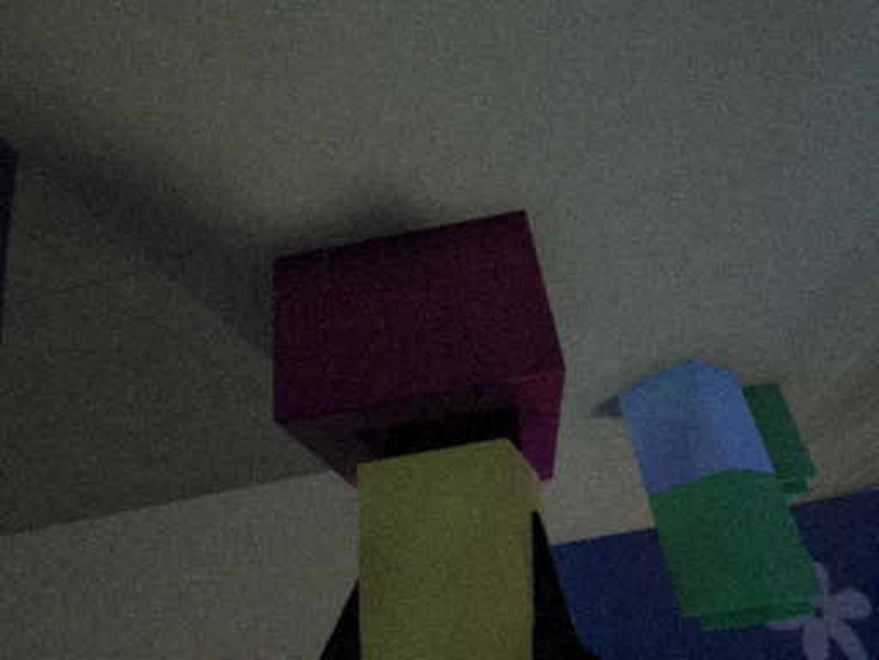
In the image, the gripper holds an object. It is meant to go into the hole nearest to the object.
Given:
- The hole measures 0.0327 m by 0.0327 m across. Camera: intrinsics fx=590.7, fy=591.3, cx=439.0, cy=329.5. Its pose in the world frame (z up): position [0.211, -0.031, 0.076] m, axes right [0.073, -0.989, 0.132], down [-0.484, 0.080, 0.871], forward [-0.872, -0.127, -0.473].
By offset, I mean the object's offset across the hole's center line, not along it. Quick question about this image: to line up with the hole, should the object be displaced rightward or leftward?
It should be displaced leftward.
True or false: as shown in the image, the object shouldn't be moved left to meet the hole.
False
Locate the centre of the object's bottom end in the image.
[454, 469]
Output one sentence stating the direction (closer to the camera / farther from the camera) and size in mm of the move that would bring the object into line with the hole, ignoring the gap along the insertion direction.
Move it 2.4 mm closer to the camera.
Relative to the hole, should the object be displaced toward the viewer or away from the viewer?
Toward the viewer
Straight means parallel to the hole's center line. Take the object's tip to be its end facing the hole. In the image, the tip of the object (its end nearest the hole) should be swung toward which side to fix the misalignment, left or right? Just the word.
left
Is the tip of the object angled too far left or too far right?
Too far right
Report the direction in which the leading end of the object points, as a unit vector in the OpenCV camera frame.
[-0.08, -0.88, 0.48]
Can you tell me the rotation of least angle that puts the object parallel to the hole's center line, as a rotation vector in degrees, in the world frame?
[3, 0, 0]
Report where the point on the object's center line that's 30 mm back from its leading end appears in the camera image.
[468, 621]
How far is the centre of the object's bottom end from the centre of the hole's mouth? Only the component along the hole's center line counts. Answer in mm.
5.5 mm
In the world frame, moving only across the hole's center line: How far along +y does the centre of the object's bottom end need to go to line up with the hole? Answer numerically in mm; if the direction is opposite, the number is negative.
1.1
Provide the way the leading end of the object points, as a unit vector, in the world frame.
[0.00, -0.05, -1.00]
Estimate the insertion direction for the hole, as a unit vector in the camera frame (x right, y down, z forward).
[-0.13, -0.87, 0.47]
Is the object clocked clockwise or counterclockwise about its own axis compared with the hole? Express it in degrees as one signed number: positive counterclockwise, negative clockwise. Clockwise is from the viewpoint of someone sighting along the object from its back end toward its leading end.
11
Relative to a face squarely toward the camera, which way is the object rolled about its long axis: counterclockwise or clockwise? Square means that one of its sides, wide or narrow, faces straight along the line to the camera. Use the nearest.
Counterclockwise
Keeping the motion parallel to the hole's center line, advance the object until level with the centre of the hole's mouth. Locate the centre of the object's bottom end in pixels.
[450, 444]
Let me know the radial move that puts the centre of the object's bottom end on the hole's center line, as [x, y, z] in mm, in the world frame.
[2.2, 1.1, 0.0]
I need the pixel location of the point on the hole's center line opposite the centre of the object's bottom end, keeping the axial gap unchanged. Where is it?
[450, 466]
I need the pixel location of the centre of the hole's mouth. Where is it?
[446, 442]
